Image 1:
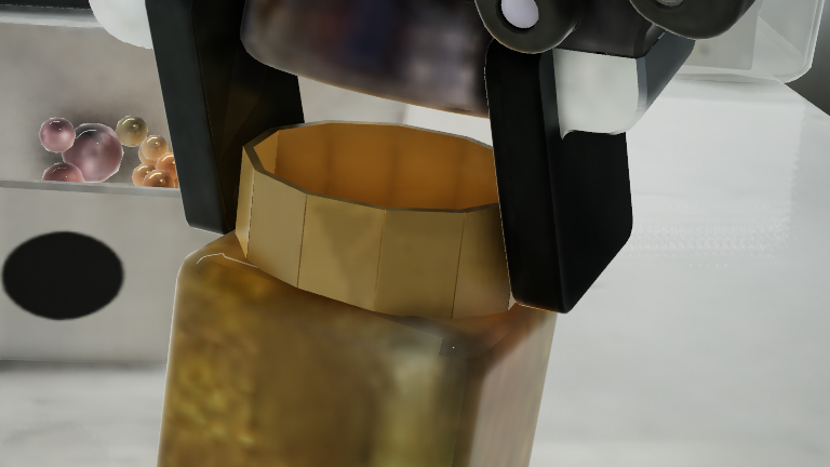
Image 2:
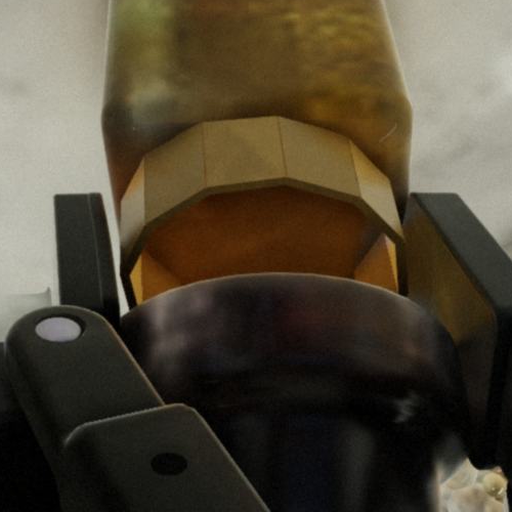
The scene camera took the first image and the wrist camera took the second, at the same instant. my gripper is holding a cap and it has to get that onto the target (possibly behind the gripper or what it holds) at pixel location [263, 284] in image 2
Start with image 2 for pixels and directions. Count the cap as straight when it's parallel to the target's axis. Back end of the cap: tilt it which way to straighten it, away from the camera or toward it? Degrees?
Toward the camera, 10.5°

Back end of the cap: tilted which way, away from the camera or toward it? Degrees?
Away from the camera, 10.5°

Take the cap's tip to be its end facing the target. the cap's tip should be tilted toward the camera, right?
no

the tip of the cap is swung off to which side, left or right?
right

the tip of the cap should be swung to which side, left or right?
left

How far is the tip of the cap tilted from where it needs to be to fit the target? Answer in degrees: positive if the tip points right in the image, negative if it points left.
+1.8°

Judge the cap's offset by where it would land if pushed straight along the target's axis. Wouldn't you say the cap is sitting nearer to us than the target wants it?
No

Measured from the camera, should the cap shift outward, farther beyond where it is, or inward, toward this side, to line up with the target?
Inward
